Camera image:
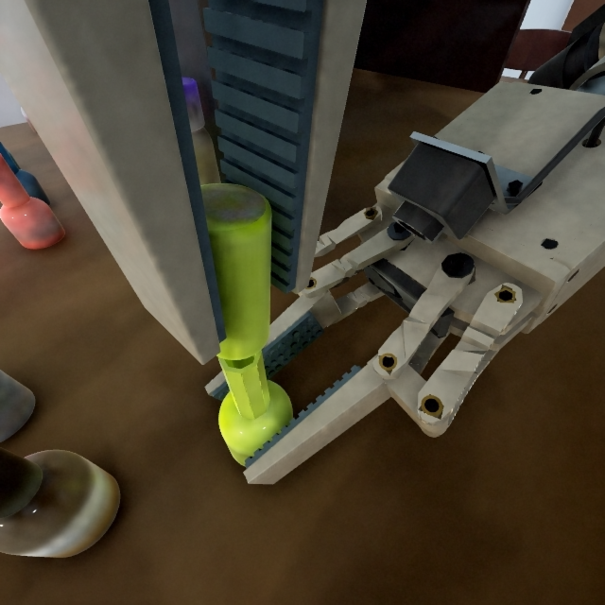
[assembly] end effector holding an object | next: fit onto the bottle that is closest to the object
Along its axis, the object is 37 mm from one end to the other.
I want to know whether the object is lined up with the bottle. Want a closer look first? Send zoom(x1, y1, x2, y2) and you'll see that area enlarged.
zoom(80, 150, 340, 410)
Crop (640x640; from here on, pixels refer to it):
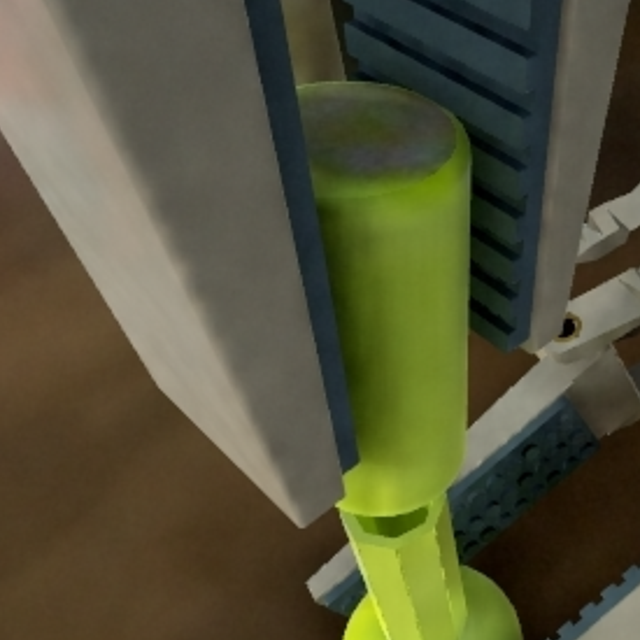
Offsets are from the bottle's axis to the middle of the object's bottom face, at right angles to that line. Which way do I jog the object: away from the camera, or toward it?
away
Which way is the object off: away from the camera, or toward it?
toward
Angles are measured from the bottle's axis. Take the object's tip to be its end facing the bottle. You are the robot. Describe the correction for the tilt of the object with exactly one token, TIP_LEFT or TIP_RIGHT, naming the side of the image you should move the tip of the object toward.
TIP_RIGHT
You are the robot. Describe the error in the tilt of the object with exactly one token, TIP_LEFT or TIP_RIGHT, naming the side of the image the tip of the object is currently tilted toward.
TIP_LEFT
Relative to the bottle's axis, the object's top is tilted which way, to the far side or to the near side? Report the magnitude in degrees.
1.8 degrees to the near side
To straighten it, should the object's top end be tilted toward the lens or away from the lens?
Away from the lens, 1.8 degrees.
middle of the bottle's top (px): (393, 502)
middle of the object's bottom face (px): (386, 451)
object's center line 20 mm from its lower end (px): (368, 311)
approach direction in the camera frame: [0.00, 0.68, 0.73]
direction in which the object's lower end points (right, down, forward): [-0.08, 0.68, 0.73]
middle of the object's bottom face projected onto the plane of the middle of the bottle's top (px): (405, 523)
